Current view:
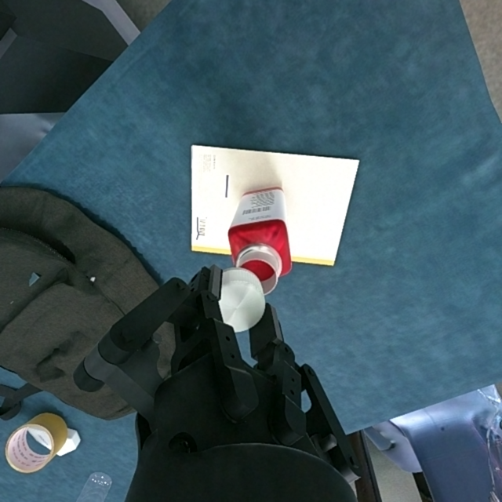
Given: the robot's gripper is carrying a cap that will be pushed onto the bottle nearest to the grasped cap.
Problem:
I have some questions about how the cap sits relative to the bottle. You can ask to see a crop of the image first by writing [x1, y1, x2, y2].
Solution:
[180, 220, 310, 350]
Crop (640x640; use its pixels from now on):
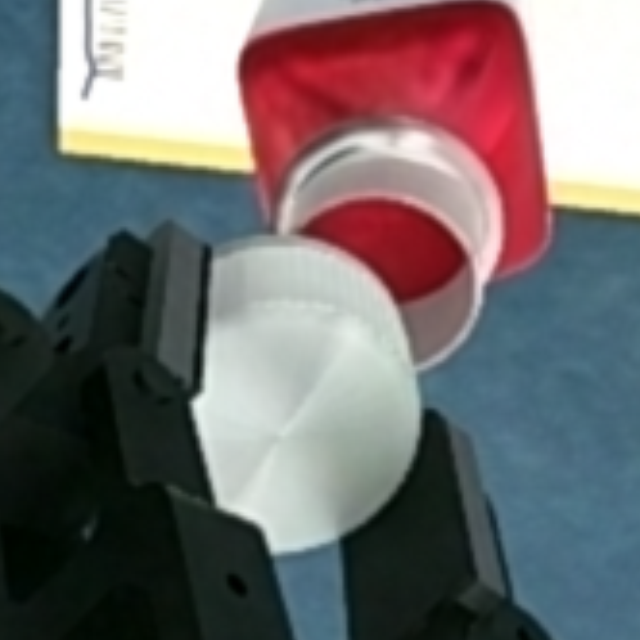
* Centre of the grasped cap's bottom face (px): (268,361)
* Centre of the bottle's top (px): (376,288)
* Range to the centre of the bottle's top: 24.2 cm
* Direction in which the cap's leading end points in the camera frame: [-0.13, -0.37, 0.92]
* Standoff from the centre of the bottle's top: 25 mm
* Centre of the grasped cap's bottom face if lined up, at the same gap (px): (364,373)
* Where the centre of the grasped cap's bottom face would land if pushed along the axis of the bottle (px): (289,276)

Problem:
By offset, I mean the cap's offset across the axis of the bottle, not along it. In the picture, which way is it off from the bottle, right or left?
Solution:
left

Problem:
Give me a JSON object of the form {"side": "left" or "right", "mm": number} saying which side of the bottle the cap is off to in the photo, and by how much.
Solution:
{"side": "left", "mm": 14}

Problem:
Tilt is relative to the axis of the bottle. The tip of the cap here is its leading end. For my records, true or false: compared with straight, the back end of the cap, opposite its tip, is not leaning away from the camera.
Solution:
True

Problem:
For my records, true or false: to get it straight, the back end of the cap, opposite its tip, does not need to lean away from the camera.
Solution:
False

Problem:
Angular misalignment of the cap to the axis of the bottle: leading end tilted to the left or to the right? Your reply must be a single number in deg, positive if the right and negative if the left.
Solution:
-12

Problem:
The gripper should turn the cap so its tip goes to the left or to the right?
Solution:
So the tip goes to the right.
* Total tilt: 13°
